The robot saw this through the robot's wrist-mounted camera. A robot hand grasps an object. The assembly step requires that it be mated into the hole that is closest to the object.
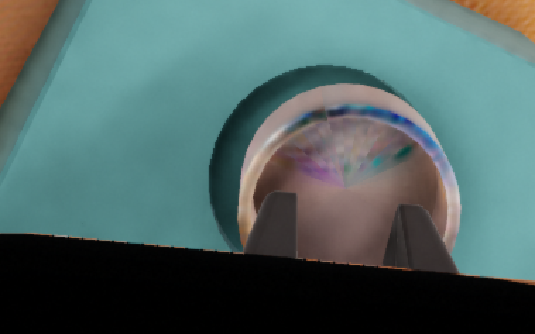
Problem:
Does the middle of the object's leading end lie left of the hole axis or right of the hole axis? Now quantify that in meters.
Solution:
right, 0.0013 m
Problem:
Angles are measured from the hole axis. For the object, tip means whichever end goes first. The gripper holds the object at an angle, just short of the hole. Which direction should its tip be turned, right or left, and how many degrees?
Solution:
Left, 4 degrees
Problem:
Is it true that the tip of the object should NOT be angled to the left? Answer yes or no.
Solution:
no
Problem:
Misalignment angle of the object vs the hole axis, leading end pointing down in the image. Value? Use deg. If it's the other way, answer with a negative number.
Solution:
-9
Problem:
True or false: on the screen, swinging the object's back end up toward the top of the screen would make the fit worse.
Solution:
False
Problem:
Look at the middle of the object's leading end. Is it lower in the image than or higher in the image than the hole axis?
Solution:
higher
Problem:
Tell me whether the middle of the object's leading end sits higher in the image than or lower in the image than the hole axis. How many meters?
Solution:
higher, 0.0010 m
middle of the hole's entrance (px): [325, 180]
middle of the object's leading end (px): [344, 184]
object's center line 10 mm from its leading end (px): [348, 207]
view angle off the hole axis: 10°
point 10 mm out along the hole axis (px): [333, 190]
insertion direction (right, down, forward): [-0.16, -0.02, 0.99]
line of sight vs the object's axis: 17°
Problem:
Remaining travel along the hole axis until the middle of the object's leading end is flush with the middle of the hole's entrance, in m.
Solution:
Can't tell exactly from nearly end-on: probably 0.0040 to 0.0230 m. A look from the side would help.
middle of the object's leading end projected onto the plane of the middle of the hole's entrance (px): [334, 173]
